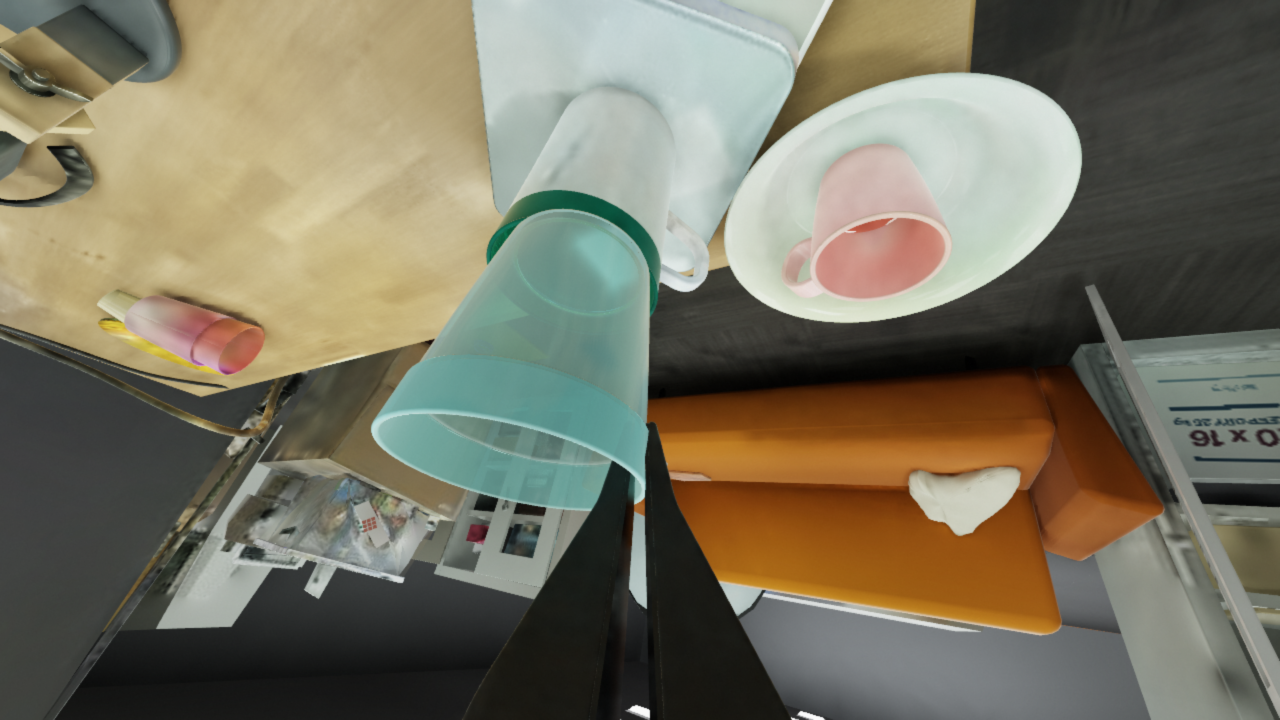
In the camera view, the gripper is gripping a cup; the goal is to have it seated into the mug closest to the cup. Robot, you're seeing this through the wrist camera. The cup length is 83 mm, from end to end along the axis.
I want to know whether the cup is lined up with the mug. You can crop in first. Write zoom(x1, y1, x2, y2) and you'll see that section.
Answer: zoom(390, 70, 900, 580)
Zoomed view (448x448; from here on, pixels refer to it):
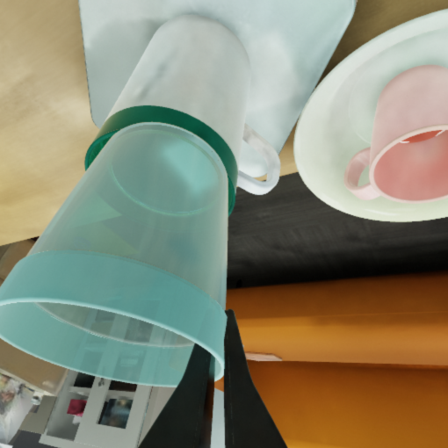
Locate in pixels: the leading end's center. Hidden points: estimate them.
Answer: (167, 173)
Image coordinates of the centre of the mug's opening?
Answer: (160, 190)
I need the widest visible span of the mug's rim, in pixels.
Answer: 149
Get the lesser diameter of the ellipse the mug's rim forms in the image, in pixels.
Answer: 89
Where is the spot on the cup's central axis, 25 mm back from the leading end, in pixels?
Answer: (153, 216)
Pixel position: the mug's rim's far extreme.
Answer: (149, 225)
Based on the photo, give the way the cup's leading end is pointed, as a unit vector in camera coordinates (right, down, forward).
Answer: [0.14, -0.82, 0.55]
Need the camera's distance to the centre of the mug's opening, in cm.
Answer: 18.2 cm
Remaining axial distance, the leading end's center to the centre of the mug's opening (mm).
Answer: 3.2 mm
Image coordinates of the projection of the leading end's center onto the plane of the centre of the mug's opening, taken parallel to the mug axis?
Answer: (168, 168)
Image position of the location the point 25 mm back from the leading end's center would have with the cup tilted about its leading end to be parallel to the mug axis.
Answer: (152, 218)
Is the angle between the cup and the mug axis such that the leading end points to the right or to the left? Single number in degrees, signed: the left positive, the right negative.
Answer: 0
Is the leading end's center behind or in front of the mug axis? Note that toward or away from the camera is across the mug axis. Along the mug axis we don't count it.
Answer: In front
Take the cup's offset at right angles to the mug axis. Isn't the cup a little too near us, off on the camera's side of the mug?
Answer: Yes
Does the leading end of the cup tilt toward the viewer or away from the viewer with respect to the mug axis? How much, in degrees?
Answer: 4° away
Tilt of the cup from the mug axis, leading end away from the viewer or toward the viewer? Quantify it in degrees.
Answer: 4° away
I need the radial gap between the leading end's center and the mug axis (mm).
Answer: 18.0
